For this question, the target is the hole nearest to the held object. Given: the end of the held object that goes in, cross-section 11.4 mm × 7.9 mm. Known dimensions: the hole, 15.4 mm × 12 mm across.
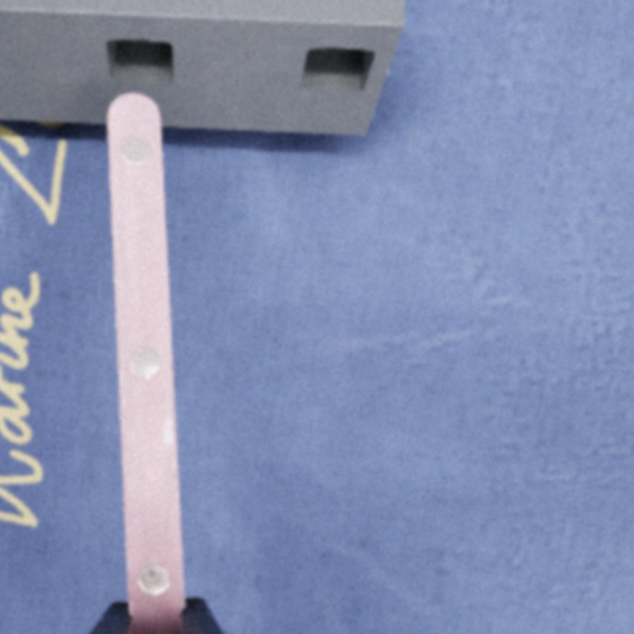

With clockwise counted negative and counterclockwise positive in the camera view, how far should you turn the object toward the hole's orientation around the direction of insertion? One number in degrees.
+6°

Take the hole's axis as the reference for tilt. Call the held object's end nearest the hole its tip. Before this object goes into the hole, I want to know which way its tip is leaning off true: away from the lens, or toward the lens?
Toward the lens

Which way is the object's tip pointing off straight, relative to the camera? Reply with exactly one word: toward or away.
toward

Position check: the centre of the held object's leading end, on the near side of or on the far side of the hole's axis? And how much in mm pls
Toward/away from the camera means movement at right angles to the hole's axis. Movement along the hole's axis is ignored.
near side, 8.4 mm

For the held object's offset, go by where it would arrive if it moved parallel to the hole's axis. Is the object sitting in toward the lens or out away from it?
in

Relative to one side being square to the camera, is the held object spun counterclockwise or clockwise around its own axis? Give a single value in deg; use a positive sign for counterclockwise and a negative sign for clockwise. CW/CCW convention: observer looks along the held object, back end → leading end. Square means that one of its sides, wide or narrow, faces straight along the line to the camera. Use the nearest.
-3

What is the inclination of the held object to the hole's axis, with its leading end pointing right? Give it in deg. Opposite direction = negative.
-7

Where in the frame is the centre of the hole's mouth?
[140, 62]

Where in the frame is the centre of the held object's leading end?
[132, 103]

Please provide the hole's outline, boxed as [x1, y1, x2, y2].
[105, 38, 173, 85]

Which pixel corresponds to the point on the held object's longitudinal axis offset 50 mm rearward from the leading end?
[142, 326]

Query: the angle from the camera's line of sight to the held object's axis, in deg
55 deg

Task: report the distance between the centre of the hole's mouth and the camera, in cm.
18.9 cm

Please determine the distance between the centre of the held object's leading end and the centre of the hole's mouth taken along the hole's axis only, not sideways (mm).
19.4 mm

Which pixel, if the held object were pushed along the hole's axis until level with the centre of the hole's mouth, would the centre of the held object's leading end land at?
[139, 30]

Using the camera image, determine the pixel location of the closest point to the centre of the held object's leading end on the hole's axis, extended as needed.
[134, 132]
